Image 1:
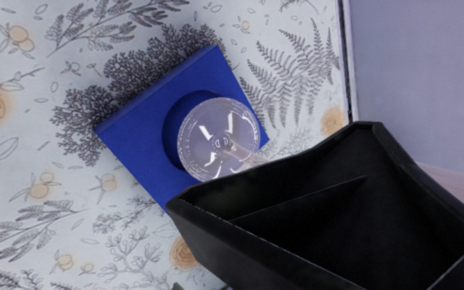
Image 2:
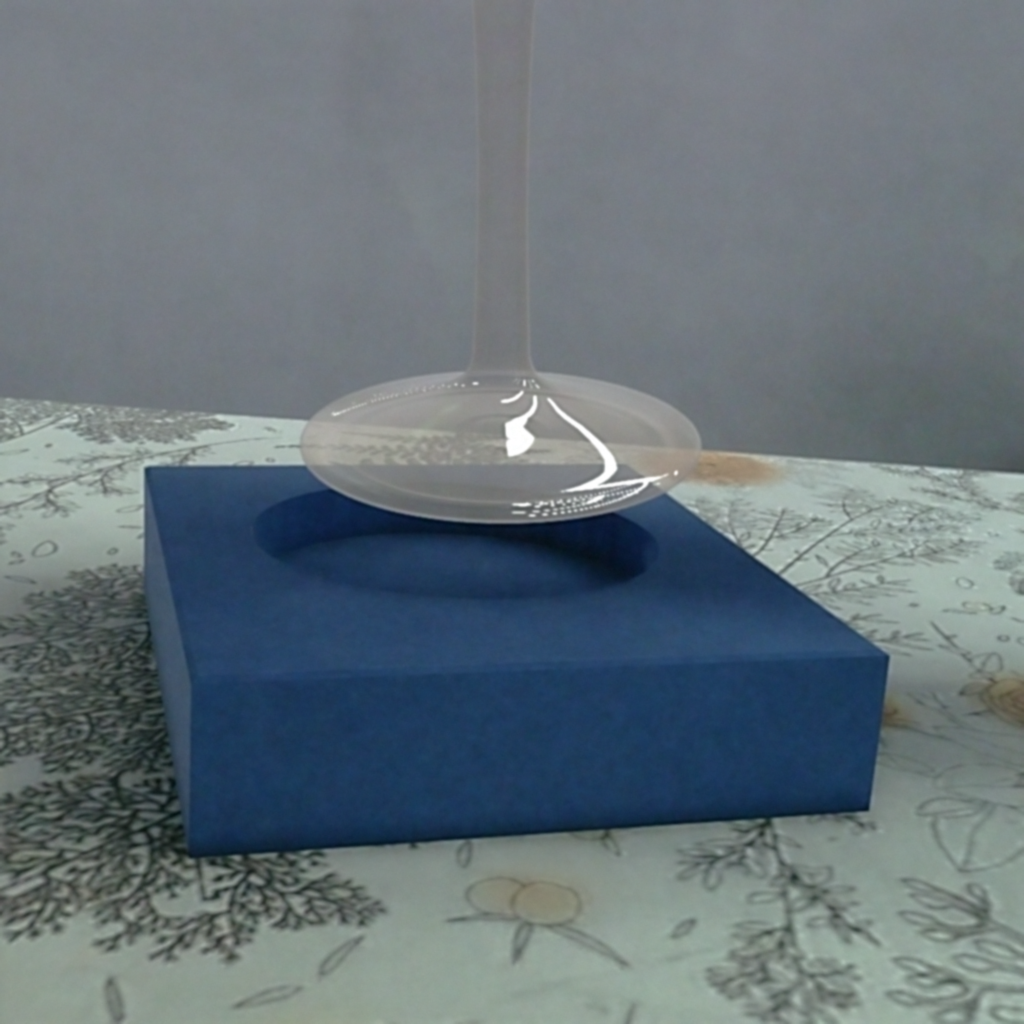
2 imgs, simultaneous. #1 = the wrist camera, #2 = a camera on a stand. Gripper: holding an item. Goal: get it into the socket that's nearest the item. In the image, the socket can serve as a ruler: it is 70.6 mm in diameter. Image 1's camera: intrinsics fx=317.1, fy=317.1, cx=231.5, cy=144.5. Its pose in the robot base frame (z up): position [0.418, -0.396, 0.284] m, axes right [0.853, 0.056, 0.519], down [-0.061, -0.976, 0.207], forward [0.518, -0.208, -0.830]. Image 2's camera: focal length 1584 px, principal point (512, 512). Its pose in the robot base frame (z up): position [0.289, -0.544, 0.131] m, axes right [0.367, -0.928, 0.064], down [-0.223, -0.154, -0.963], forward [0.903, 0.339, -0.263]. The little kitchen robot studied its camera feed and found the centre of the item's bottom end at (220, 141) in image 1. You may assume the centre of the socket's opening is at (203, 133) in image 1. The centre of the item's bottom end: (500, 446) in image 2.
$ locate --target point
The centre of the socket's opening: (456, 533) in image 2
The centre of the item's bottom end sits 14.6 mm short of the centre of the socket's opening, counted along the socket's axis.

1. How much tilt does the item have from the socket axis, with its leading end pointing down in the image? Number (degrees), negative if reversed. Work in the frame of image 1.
-3
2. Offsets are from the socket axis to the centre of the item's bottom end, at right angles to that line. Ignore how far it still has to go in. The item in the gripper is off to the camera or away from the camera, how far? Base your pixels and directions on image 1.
Away from the camera, 9 mm.
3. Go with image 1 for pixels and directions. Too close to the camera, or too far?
Too far.
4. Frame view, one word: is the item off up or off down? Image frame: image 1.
down
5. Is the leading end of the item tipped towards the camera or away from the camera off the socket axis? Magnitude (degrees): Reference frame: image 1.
Away, 8°
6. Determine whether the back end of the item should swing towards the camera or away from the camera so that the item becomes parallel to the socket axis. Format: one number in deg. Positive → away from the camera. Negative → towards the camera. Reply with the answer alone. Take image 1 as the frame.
8
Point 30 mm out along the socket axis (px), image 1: (221, 140)
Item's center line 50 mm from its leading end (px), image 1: (247, 157)
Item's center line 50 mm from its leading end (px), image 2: (503, 158)
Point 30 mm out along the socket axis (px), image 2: (466, 363)
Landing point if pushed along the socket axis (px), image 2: (495, 527)
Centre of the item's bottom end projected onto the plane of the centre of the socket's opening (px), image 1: (211, 138)
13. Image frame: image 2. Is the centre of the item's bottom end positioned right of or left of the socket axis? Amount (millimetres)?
Right, 7 mm
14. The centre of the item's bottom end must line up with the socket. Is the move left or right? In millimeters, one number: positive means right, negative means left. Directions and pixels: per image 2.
-7
